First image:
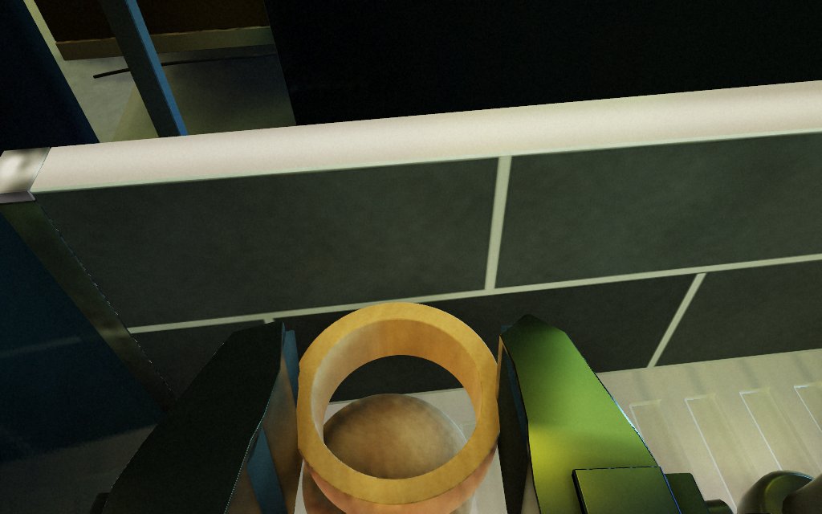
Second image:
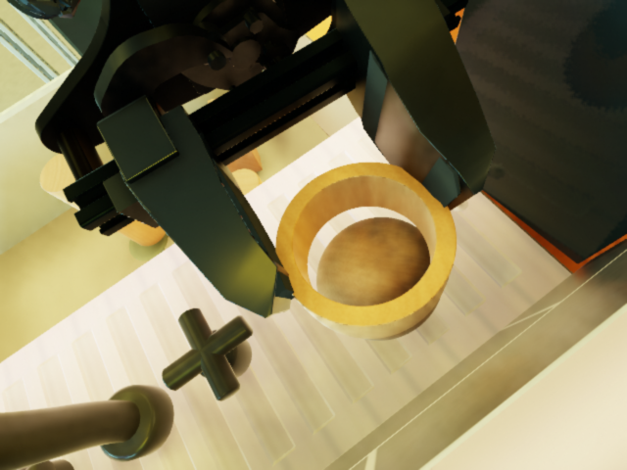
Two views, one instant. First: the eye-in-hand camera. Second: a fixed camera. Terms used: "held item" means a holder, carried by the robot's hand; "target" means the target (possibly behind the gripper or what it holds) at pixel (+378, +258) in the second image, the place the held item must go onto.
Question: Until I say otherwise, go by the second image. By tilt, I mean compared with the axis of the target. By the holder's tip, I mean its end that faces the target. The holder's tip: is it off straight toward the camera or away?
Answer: Toward, by 3°.

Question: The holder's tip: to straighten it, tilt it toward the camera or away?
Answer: Away, by 3°.

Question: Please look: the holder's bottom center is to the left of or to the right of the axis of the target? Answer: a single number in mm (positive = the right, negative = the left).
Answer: -3

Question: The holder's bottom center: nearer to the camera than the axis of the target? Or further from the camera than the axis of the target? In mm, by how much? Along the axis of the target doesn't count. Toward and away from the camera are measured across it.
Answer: Nearer, 3 mm

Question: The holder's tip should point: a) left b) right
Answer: a
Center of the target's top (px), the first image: (382, 442)
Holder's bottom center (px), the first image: (399, 423)
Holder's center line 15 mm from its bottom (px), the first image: (396, 392)
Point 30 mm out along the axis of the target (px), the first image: (371, 372)
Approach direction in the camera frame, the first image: [0.03, 0.66, 0.75]
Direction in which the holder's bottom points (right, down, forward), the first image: [0.02, 0.62, 0.78]
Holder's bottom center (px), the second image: (366, 259)
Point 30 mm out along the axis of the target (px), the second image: (376, 214)
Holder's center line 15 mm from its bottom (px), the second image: (361, 236)
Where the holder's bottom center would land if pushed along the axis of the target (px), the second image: (367, 268)
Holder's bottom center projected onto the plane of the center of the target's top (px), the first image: (401, 438)
